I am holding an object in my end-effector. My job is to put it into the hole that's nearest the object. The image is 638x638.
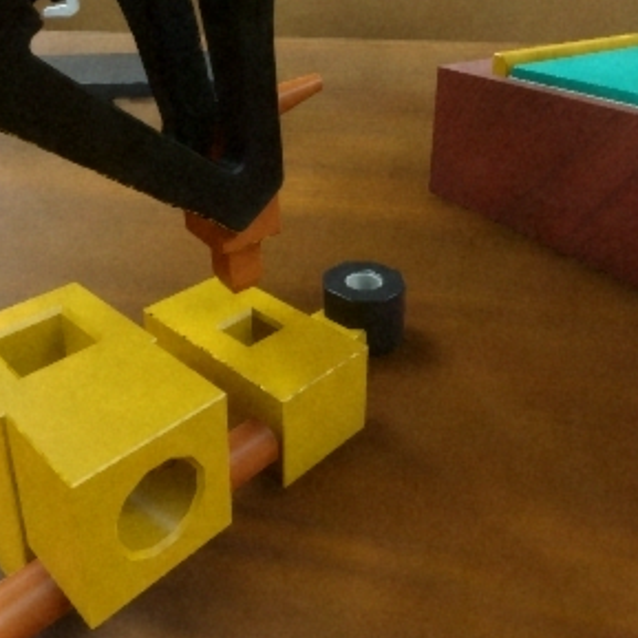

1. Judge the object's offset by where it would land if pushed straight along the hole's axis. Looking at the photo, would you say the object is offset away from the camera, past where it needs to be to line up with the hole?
Yes
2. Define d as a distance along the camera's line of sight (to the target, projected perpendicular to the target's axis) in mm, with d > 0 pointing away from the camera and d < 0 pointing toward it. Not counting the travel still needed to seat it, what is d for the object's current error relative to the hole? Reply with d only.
6.9
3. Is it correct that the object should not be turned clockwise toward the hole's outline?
Yes
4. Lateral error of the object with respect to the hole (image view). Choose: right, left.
Left
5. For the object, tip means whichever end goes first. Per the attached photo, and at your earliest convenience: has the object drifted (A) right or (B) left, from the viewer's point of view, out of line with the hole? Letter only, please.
B
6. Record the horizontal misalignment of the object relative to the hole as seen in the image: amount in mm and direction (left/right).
2.0 mm left
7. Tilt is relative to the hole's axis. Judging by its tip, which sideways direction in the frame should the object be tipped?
Left
